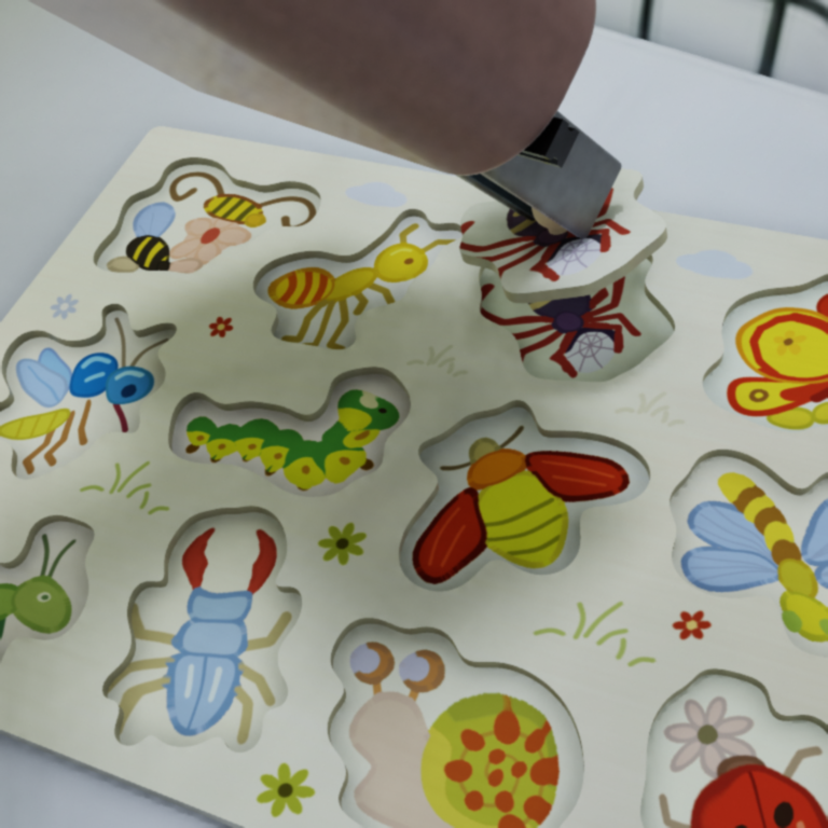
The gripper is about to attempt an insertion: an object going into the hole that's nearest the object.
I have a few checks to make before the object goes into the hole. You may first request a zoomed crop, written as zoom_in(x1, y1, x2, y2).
zoom_in(280, 80, 740, 540)
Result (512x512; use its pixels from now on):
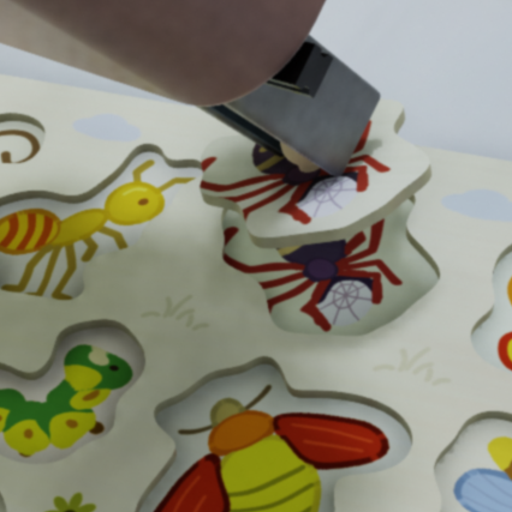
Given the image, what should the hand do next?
Swing the object's top 11 degrees right and 11 degrees to the near side, pivoting on its leading end. Move the object 4.6 mm right and 1.2 mm to the far side. Then push it straight in.
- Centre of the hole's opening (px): [326, 245]
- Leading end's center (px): [308, 172]
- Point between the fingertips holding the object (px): [325, 124]
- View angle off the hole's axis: 43 degrees
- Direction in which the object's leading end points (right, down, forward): [0.29, 0.72, 0.63]
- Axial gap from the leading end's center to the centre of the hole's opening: 29.6 mm
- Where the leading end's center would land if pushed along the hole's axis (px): [309, 249]
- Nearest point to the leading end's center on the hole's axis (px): [326, 168]
